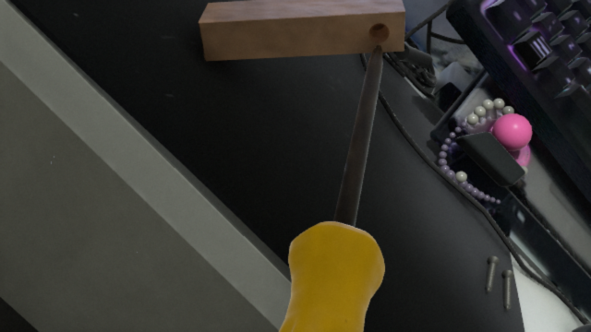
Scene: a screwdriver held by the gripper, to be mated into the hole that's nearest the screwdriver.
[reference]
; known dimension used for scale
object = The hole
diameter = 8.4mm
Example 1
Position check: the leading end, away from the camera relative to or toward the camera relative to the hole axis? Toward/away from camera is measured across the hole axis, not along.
Away

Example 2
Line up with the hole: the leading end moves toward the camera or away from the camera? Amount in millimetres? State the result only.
Toward, 5.3 mm

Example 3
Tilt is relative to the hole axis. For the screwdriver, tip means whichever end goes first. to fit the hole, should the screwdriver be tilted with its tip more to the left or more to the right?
left

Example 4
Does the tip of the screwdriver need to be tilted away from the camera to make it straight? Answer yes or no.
yes
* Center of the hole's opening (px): (378, 33)
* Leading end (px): (379, 46)
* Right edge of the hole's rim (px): (389, 31)
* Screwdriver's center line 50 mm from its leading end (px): (364, 116)
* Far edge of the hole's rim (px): (380, 42)
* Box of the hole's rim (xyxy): [368, 23, 389, 43]
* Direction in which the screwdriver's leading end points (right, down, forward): [0.20, -0.64, 0.74]
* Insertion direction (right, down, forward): [0.05, -0.57, 0.82]
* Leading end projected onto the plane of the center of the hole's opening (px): (378, 45)
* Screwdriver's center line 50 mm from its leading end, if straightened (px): (389, 105)
